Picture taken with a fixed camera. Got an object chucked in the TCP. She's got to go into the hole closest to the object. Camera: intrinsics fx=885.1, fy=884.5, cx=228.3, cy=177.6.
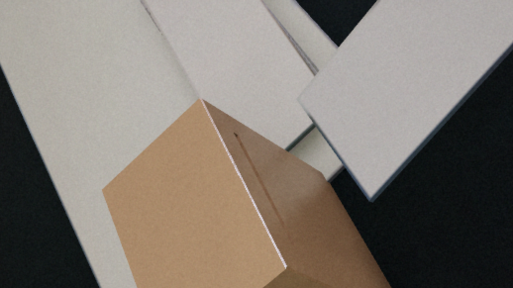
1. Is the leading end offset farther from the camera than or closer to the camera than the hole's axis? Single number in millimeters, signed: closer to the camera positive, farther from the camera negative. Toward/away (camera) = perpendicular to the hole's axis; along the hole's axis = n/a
-5.0

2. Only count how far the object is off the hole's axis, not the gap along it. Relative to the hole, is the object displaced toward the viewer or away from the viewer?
Away from the viewer

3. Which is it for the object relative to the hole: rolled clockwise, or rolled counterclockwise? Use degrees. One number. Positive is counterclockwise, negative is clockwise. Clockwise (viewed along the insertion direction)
1

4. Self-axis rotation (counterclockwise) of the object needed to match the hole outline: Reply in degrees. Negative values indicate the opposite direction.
-1

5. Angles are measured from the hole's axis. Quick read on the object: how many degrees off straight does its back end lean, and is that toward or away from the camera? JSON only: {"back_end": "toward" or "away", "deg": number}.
{"back_end": "toward", "deg": 4}

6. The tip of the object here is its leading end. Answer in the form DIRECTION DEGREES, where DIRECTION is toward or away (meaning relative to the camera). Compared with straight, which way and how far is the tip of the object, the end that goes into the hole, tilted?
away 4

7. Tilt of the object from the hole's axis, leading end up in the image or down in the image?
down

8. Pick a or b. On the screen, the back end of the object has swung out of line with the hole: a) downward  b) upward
b
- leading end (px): [331, 148]
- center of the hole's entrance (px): [263, 186]
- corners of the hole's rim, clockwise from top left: [233, 132], [238, 135], [296, 247], [291, 244]
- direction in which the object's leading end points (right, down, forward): [-0.59, 0.72, 0.38]
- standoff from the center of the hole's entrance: 24.7 mm
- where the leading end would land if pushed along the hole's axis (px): [276, 195]
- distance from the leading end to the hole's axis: 7.2 mm
